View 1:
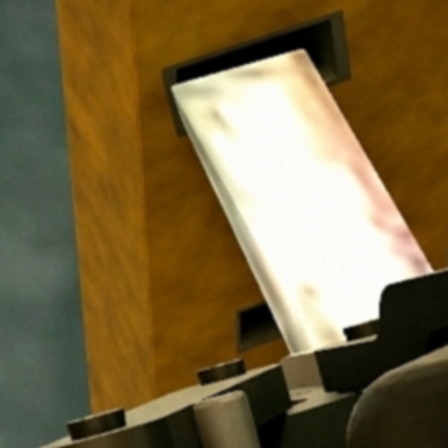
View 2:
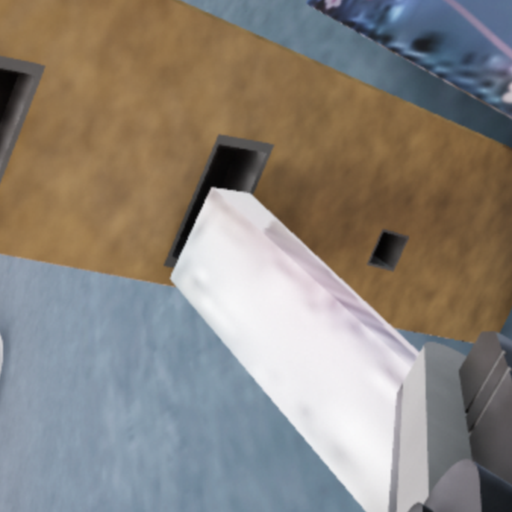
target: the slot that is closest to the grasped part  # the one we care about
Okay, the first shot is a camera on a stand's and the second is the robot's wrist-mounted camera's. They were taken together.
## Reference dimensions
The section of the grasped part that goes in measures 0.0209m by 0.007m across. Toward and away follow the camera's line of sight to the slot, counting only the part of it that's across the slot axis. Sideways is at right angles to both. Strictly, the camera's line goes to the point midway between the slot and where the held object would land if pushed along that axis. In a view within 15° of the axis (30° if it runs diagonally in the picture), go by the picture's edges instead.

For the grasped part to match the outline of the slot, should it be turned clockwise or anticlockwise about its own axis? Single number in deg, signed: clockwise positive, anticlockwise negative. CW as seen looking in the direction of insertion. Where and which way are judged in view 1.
1
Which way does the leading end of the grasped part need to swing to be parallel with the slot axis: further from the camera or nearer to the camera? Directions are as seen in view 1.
Further
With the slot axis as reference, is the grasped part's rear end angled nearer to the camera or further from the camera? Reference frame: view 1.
Further
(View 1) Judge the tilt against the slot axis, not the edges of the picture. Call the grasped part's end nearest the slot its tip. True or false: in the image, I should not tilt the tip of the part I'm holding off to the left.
False
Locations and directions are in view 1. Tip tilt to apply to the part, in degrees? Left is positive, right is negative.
+8°
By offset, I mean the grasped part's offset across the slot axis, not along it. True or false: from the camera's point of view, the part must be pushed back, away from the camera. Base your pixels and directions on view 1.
True
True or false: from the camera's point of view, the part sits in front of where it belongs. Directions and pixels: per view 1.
True
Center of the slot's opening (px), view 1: (258, 74)
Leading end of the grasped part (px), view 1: (238, 83)
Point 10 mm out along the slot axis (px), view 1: (291, 115)
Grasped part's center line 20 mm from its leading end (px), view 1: (293, 186)
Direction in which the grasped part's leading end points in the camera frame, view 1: [-0.36, -0.75, 0.56]
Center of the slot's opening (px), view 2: (219, 204)
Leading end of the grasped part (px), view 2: (205, 233)
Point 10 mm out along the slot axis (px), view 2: (243, 225)
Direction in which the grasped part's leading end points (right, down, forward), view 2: [-0.50, -0.39, 0.77]
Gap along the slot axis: 4.1 mm
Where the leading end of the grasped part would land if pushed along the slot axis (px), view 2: (196, 224)
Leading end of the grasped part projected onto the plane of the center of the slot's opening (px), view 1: (225, 67)
